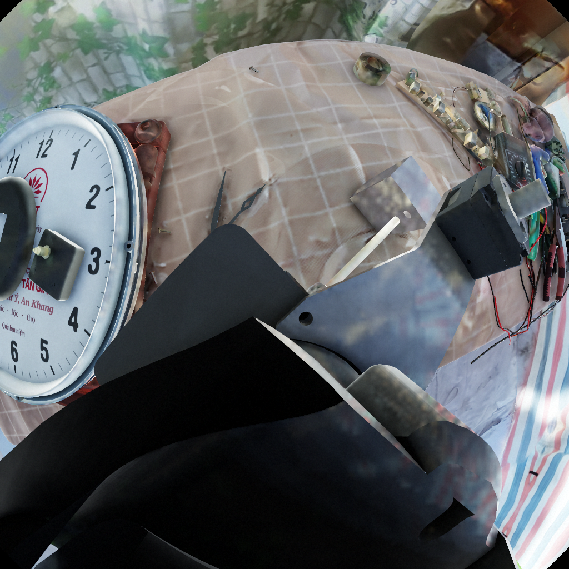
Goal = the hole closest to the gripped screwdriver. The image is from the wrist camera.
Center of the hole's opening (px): (407,214)
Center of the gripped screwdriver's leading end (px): (396,219)
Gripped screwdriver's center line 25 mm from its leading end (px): (379,239)
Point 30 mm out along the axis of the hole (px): (385,239)
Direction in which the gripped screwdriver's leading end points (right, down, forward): [0.70, -0.68, 0.21]
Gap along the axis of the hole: 11 mm
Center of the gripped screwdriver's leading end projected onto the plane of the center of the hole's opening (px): (404,211)
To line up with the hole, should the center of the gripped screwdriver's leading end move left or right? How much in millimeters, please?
4 mm right
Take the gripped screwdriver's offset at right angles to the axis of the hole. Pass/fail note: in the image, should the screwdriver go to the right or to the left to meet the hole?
To the right
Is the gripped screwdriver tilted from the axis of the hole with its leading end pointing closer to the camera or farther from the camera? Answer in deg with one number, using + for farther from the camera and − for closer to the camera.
7
